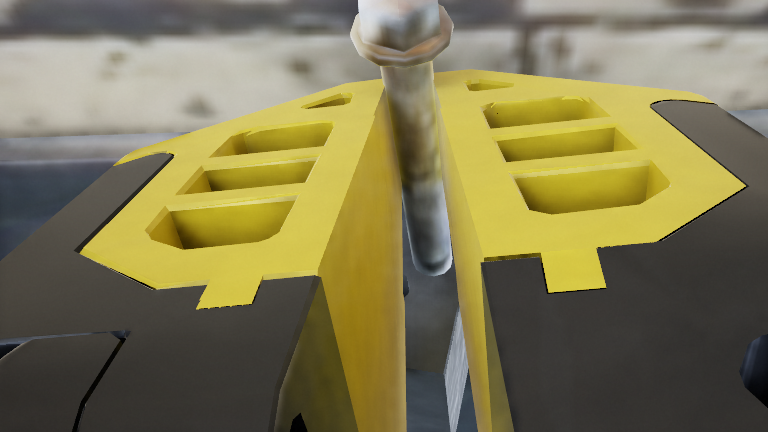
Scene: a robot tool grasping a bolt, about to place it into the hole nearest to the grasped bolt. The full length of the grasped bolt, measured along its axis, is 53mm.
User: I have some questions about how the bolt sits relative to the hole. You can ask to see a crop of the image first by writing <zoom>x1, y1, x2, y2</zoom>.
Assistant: <zoom>350, 120, 590, 360</zoom>
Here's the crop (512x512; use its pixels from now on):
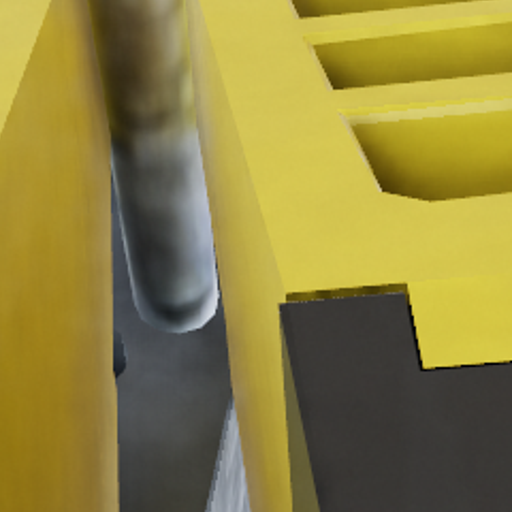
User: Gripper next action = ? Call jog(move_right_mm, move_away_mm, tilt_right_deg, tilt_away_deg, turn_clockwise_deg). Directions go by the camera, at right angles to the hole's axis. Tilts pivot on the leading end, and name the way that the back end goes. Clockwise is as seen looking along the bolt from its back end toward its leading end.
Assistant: jog(-7.4, 2.4, 1, 0, 0)
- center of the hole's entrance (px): (84, 354)
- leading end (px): (176, 299)
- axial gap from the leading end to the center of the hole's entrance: 9.4 mm
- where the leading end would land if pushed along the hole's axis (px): (183, 366)
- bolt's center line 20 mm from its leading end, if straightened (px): (157, 128)
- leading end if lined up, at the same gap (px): (72, 287)
